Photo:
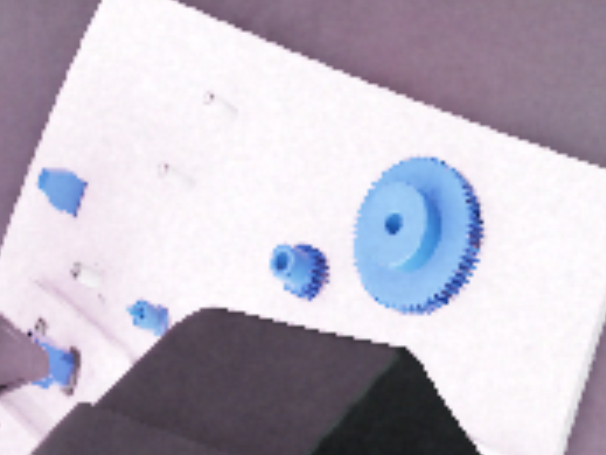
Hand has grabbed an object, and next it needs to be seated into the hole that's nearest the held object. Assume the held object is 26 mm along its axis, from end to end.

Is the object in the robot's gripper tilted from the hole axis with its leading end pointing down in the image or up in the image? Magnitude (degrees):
Unclear from this view: probably between 19.0 deg up and 11.0 deg down. I'd look again from closer, or from another side.
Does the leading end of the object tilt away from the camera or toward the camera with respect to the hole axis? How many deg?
Hard to tell from this view: somewhere between 24.0 deg toward and 6.0 deg away. A closer look or another angle would help.
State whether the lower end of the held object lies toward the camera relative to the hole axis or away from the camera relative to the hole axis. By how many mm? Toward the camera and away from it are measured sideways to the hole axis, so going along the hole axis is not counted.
Can't tell exactly from this view: probably between 7 mm toward and 6 mm away. A closer look or another angle would help.
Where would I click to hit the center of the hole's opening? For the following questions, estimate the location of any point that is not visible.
[71, 371]
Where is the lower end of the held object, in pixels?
[67, 370]
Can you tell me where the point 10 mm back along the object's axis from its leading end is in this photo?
[51, 364]
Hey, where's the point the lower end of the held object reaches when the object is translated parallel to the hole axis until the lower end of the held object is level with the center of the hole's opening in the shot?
[71, 372]
